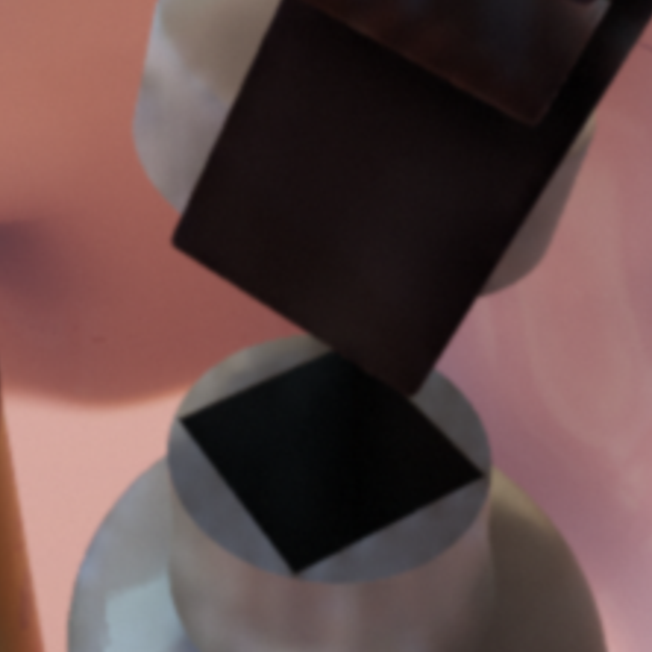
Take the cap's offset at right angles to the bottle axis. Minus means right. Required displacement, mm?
2 mm
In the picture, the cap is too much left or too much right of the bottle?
Too much right
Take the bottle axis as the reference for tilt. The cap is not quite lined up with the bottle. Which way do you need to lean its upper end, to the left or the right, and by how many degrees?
To the left, 14.1°
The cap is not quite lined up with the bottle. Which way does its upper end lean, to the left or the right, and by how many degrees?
To the right, 14.1°
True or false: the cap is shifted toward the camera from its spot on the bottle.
False
